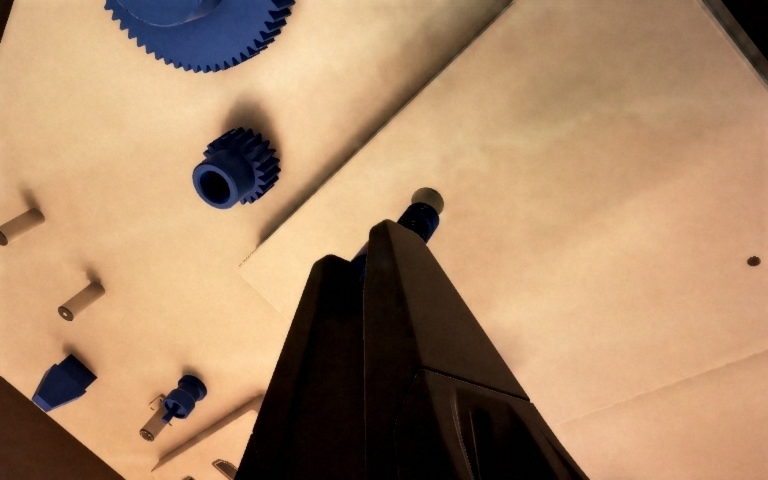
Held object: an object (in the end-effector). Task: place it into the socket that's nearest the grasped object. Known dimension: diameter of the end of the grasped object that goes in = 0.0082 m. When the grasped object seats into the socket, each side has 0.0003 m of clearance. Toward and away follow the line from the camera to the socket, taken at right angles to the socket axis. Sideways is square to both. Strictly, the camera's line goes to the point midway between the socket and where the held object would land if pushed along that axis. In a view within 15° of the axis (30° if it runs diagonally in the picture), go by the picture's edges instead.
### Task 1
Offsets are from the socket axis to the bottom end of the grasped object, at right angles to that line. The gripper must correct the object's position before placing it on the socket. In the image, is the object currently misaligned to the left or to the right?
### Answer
To the right
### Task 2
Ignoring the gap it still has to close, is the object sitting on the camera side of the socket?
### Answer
Yes
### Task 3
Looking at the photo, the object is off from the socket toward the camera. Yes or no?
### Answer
Yes
